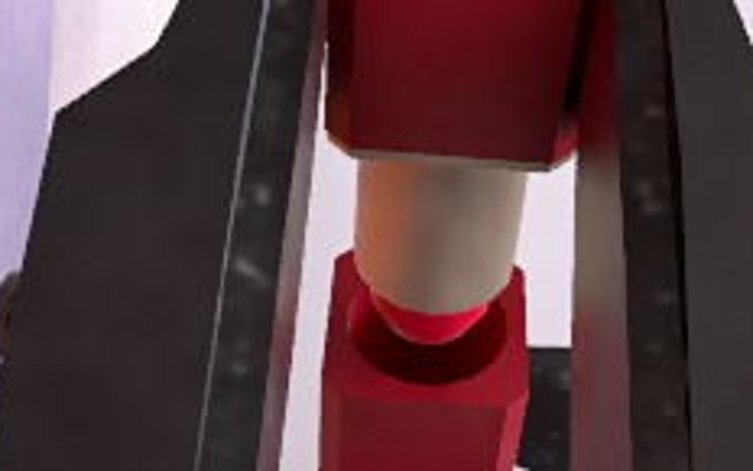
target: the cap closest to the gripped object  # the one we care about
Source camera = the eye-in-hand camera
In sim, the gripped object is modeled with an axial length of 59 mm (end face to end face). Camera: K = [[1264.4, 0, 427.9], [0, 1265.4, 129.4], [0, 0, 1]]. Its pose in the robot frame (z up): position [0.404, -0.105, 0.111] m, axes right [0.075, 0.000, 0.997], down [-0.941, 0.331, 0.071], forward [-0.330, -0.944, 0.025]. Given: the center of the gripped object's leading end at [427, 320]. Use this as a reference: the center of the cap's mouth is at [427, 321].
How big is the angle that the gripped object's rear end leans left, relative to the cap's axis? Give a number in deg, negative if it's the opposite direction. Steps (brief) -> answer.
Leading end at [427, 320]
30 mm back along its center line: [452, 84]
If it were straight, that would be at [450, 86]
The difference has a component of 1.3 px right
At about 11.63 px/mm, that's 1.3 / 11.63 = 0.1 mm
Its rear end leans asin(0.1 / 30) = 0° that way
Final answer: 0

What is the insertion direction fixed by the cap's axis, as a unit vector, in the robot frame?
[-0.94, -0.35, 0.00]

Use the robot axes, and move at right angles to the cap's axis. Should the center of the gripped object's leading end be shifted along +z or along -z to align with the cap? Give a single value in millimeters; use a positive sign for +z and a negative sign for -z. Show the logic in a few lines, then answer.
Move right ≈ 0.1 mm, along [-0.02, 0.05, 1.00]
Move farther from the camera ≈ 1.9 mm, along [0.35, -0.93, 0.05]
z: 0.1 × 1.0 + 1.9 × 0.05 = 0.2 mm
Final answer: 0.2

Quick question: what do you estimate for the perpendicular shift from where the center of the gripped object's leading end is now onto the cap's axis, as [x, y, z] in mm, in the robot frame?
[0.7, -1.8, 0.2]

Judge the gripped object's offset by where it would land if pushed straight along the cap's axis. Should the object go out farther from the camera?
Yes

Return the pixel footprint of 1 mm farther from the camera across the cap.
7.3

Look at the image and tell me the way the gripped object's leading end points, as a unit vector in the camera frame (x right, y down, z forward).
[-0.07, 0.77, 0.63]

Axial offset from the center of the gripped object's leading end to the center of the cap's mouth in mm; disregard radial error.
2.4 mm

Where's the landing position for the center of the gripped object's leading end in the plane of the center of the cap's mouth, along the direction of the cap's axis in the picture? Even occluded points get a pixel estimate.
[425, 335]

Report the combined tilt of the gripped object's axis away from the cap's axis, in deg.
1
